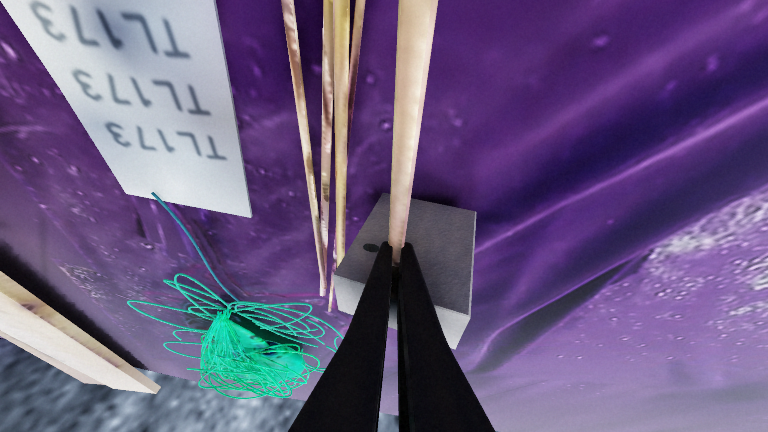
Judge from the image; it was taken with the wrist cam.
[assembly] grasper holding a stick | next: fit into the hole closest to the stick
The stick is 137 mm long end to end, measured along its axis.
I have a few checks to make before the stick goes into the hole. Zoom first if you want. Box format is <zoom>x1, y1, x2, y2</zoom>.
<zoom>350, 170, 470, 290</zoom>
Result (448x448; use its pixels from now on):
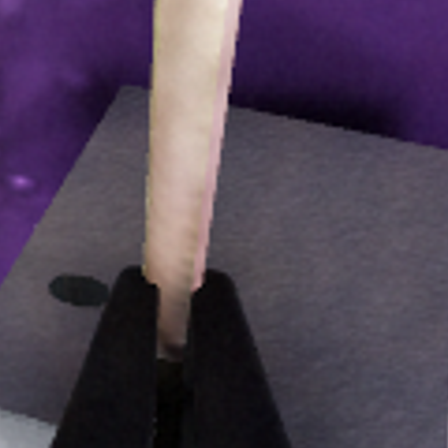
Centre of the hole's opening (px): (79, 290)
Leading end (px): (166, 346)
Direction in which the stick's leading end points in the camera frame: [0.01, 0.52, 0.85]
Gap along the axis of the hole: 0.0010 m
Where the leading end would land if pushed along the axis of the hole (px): (166, 352)
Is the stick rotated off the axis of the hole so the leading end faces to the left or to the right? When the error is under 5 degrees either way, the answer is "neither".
neither
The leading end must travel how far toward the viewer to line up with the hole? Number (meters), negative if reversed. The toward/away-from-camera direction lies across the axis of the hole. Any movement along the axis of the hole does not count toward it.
-0.0079
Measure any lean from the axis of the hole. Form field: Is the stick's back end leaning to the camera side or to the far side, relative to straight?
The back end leans 19° to the camera side.
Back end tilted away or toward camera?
toward
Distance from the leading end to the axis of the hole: 0.0118 m
